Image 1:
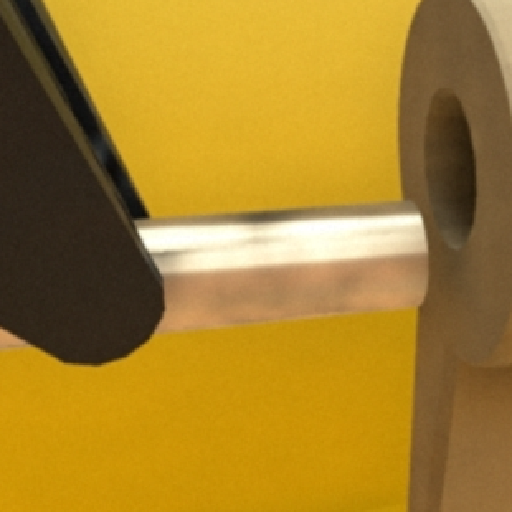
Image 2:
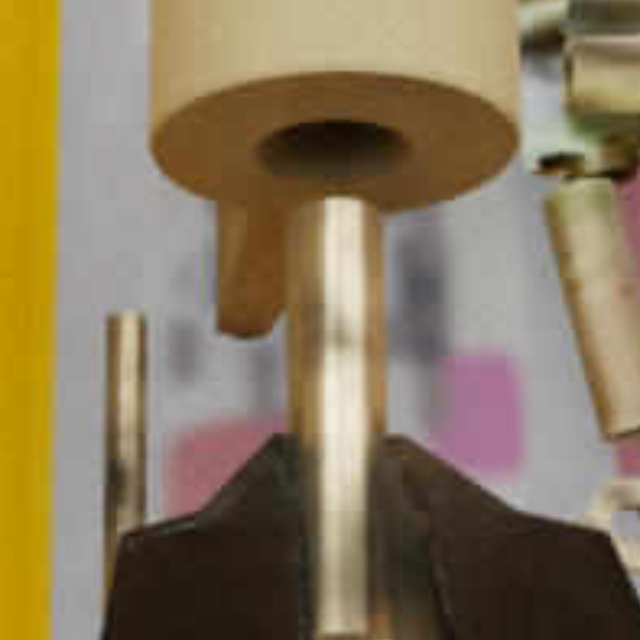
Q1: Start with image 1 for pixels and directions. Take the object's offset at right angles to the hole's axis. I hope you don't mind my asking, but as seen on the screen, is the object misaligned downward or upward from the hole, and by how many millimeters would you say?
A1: Downward, 6.5 mm
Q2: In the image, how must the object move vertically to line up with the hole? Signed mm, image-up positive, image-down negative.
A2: +6.5 mm
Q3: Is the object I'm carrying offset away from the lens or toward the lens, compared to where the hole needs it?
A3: It's offset away from the lens.
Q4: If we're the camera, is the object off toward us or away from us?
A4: away from us
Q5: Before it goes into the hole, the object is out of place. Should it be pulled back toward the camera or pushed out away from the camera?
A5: Pulled back
